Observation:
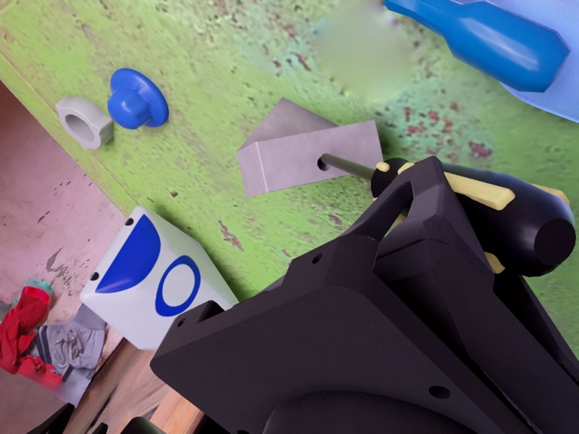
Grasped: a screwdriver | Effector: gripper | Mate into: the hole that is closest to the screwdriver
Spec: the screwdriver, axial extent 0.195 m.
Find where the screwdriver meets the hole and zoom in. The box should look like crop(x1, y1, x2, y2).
crop(250, 120, 350, 220)
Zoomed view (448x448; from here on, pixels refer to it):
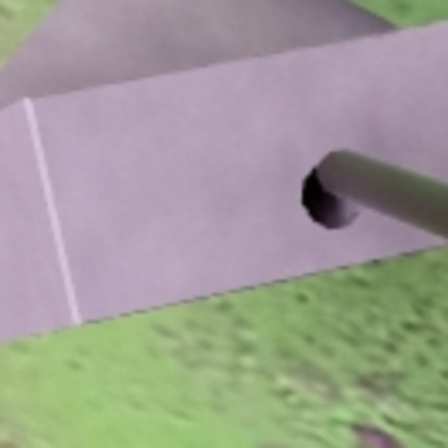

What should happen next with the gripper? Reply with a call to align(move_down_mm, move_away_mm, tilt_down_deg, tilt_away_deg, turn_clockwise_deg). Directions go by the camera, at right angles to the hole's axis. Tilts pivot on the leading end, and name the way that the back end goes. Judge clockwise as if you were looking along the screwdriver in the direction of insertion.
align(4.5, 3.5, -11, 9, 0)

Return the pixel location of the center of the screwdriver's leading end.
(317, 163)

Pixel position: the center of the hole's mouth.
(332, 195)

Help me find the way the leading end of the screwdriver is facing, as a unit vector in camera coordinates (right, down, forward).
[-0.24, -0.21, 0.95]

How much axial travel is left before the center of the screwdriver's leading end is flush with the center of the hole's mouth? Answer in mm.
6.0 mm

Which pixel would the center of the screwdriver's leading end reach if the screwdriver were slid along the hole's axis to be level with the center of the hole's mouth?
(299, 169)

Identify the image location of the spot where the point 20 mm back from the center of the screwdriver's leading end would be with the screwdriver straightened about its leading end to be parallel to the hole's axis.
(381, 143)
